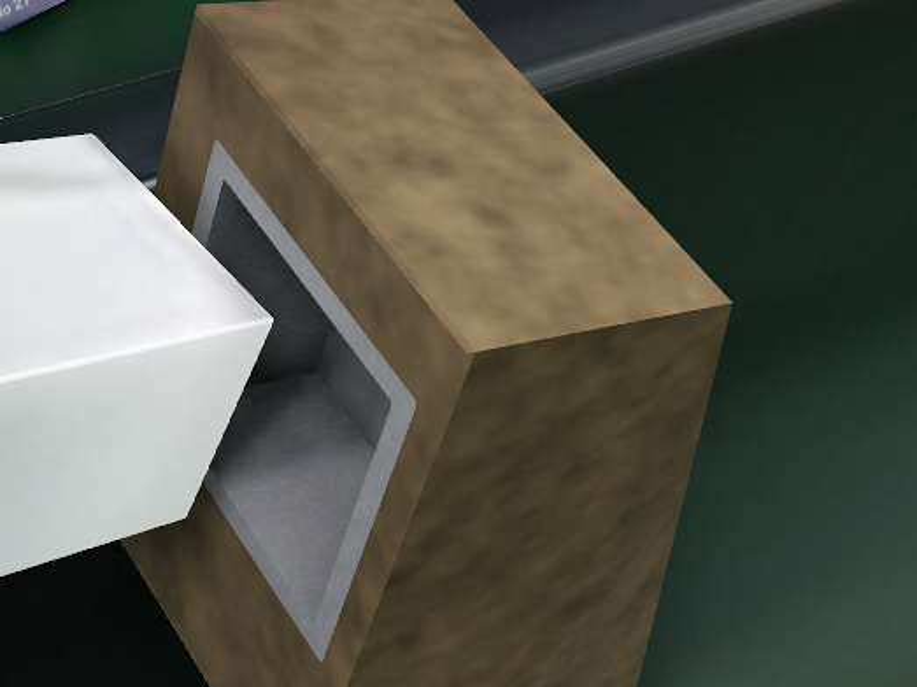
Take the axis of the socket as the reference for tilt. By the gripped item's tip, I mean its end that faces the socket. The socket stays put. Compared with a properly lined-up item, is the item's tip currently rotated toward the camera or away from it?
The tip is rotated 13° away from the camera.
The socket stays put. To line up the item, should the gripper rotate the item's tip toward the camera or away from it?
Rotate the tip 13° toward the camera.
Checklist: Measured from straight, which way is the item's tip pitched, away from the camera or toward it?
The tip is pitched 13° away from the camera.
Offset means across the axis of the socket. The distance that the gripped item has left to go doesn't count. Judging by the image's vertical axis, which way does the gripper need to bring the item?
Down
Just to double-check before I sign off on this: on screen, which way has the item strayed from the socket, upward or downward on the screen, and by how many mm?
Upward, 15.6 mm
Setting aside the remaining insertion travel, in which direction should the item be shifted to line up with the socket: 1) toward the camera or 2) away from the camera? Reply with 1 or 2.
1
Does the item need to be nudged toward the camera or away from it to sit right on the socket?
Toward it
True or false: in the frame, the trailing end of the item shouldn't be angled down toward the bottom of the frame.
True
